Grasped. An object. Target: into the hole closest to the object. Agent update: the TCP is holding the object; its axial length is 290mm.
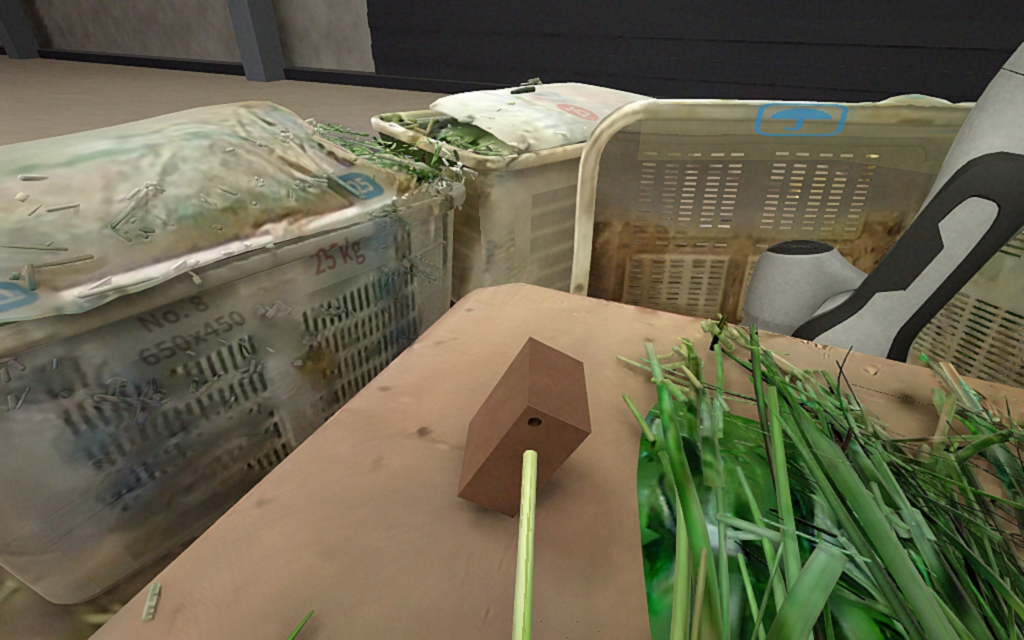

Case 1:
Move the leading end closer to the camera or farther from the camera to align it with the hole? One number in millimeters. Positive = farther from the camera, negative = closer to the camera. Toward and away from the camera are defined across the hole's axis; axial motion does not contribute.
7
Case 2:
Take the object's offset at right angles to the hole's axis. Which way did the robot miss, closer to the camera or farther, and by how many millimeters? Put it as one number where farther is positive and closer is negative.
-7 mm
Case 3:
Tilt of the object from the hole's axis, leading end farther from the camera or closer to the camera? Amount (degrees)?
farther, 1 degree
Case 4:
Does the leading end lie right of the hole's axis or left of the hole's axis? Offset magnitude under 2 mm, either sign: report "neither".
neither
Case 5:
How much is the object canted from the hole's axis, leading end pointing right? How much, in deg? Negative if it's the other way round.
1
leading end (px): (530,452)
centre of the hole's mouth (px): (534,422)
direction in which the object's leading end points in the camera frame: [0.07, -0.52, 0.85]
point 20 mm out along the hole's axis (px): (534,461)
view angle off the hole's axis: 44 degrees
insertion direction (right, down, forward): [0.05, -0.54, 0.84]
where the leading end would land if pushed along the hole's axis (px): (531,408)
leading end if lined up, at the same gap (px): (534,466)
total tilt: 1 degree
